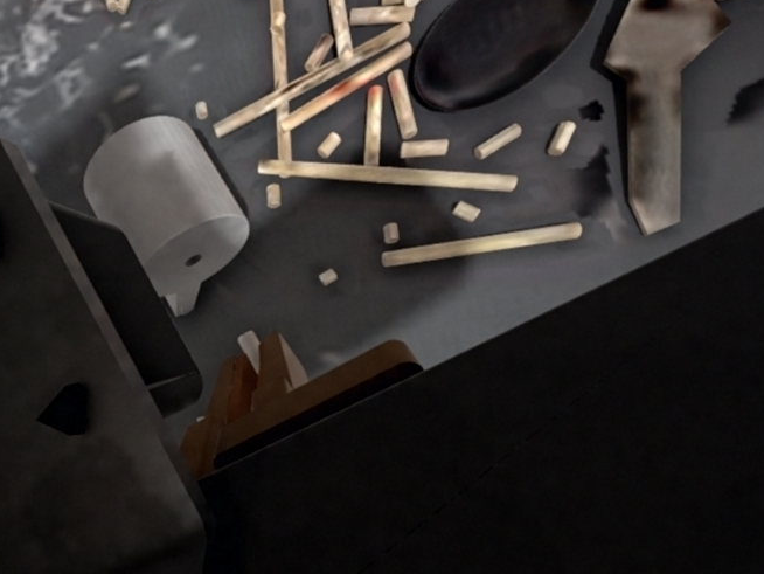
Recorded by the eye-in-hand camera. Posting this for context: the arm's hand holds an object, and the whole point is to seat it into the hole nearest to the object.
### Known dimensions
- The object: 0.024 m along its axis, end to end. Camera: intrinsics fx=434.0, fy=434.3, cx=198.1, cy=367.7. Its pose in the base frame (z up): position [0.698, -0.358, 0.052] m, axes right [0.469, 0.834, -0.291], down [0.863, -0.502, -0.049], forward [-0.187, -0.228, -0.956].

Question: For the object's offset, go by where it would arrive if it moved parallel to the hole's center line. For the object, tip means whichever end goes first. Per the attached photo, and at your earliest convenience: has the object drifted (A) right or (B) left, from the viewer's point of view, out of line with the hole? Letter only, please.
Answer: A
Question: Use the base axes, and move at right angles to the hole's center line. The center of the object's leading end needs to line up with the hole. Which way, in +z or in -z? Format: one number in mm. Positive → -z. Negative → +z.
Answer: 5.8
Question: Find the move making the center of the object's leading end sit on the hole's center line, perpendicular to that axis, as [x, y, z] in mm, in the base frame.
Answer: [0.0, -2.8, -5.8]
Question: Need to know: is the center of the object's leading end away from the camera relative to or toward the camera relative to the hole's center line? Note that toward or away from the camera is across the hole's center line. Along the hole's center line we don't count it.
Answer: Toward
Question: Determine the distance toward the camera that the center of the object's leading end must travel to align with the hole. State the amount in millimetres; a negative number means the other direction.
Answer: -6.1
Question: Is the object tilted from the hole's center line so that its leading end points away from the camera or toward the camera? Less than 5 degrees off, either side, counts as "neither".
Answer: neither
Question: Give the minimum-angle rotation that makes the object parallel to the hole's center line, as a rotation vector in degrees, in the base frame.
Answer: [0, -1, 1]
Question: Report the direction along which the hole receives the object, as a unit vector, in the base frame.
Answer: [-1.00, 0.00, 0.00]
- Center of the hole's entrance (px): x=193, y=260
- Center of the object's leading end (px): x=245, y=335
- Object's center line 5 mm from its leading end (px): x=253, y=350
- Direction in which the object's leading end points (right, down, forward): [-0.45, -0.88, 0.16]
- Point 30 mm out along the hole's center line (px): x=241, y=345
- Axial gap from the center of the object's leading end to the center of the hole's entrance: 29.1 mm
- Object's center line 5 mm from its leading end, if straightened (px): x=253, y=350
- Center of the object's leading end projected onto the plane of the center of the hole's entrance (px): x=195, y=249
